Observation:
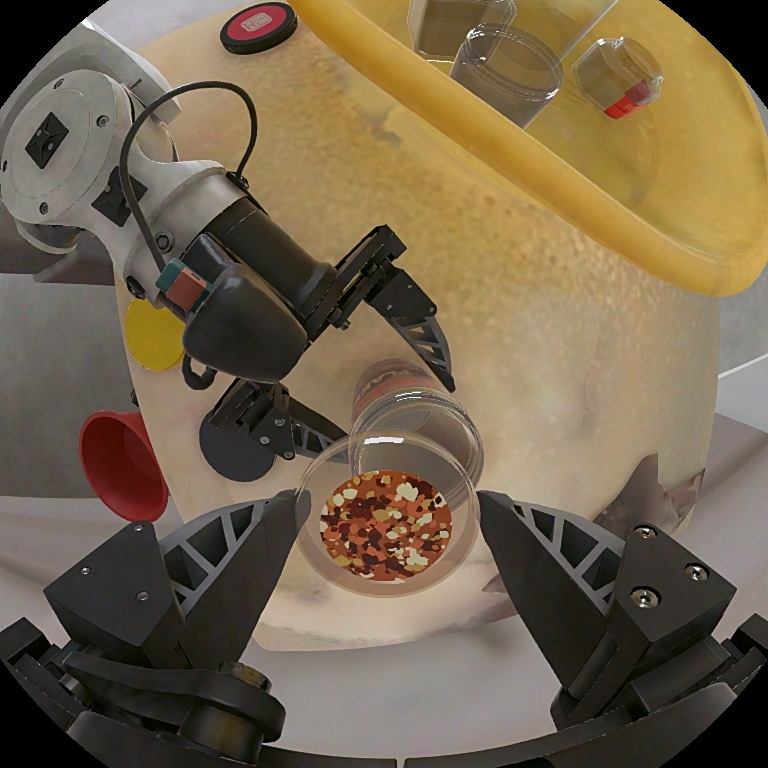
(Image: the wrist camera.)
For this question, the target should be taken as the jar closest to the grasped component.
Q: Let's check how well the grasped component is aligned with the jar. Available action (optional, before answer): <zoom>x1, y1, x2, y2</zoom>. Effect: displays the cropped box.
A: <zoom>230, 310, 640, 720</zoom>
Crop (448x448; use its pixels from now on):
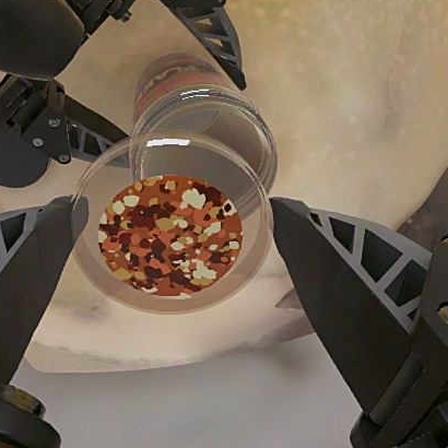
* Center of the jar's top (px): [208, 175]
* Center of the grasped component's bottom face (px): [170, 223]
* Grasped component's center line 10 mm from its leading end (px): [170, 238]
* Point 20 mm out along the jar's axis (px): [218, 201]
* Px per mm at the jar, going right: 2.5
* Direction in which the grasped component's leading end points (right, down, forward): [0.00, -0.09, 1.00]
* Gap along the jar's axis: 24.9 mm
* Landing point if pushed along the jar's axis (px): [165, 187]
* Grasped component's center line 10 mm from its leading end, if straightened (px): [172, 241]
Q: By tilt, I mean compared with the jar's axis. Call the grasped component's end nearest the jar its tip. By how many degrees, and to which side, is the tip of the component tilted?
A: 2° to the right
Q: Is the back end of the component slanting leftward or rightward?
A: It slants leftward.
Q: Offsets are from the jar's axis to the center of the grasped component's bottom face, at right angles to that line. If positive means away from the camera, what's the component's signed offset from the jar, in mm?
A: +0.9 mm
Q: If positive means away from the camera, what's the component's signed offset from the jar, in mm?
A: +0.9 mm
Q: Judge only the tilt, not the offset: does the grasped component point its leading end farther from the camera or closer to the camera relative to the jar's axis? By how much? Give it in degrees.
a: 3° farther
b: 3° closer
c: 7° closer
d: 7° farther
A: d
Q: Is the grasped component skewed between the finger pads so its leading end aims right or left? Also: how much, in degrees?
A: 0°
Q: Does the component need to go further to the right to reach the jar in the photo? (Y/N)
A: Y
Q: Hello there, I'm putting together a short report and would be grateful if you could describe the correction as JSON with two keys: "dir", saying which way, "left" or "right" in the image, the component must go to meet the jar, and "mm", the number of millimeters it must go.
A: {"dir": "right", "mm": 17.6}
